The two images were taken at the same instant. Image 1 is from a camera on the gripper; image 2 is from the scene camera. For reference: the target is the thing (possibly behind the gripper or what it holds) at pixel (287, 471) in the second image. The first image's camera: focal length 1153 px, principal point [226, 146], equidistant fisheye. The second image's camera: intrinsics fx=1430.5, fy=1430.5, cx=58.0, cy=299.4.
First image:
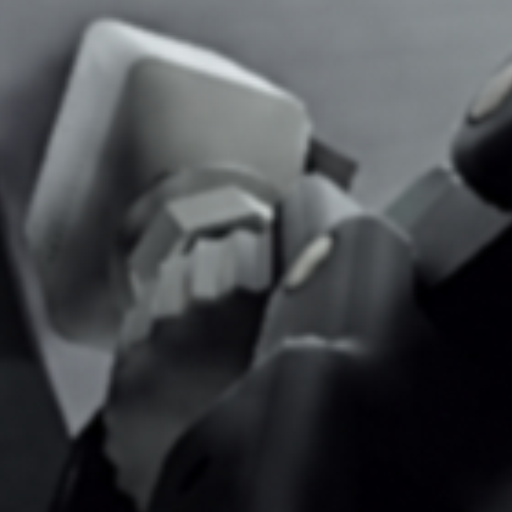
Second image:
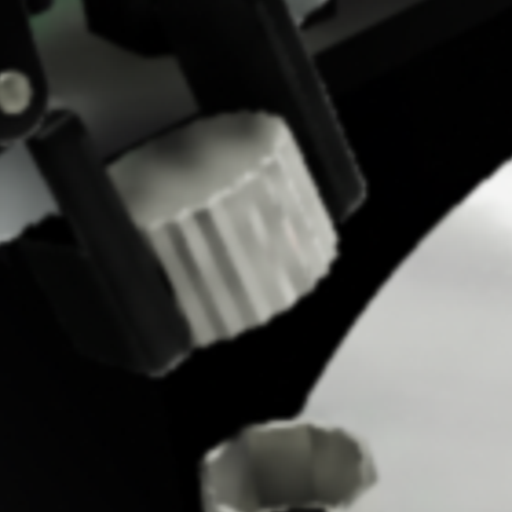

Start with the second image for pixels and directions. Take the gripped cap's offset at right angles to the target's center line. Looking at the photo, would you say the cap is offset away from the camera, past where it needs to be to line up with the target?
Yes
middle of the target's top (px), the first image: [240, 305]
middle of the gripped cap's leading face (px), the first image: [259, 364]
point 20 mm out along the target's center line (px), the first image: [278, 356]
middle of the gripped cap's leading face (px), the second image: [227, 281]
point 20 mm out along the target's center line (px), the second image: [271, 358]
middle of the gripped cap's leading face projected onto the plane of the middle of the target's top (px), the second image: [253, 455]
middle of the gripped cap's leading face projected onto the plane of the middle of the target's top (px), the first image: [202, 281]
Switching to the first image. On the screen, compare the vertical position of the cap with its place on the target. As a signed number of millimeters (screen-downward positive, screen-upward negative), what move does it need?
+3.9 mm
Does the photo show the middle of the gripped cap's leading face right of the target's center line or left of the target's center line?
left
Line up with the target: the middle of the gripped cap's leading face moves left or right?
right
